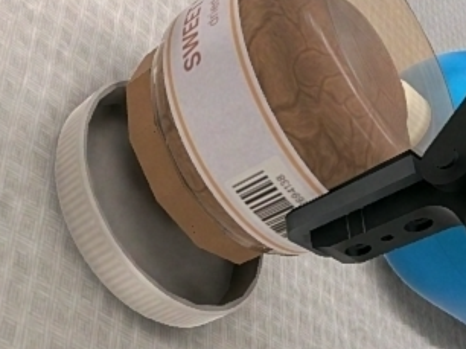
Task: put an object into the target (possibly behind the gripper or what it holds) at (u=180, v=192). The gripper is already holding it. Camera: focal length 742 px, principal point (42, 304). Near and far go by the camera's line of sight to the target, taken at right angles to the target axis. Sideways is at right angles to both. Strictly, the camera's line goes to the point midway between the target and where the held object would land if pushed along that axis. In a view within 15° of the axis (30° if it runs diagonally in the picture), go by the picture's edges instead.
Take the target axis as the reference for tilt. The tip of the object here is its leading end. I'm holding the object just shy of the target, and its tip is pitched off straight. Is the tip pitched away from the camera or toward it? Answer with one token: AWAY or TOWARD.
TOWARD

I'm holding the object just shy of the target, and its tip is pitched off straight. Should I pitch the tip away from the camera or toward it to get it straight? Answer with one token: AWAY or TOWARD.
AWAY

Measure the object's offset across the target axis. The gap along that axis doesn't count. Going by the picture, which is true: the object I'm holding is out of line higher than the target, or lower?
higher

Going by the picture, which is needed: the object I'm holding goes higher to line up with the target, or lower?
lower

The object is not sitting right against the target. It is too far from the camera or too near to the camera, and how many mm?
Too far from the camera, by 17 mm.

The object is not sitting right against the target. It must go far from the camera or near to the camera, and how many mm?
Near to the camera, by 17 mm.

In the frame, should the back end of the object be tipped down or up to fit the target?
up

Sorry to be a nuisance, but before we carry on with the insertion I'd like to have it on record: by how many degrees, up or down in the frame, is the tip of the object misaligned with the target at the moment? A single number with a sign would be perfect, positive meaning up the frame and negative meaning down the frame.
+2°

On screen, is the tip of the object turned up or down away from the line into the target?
up
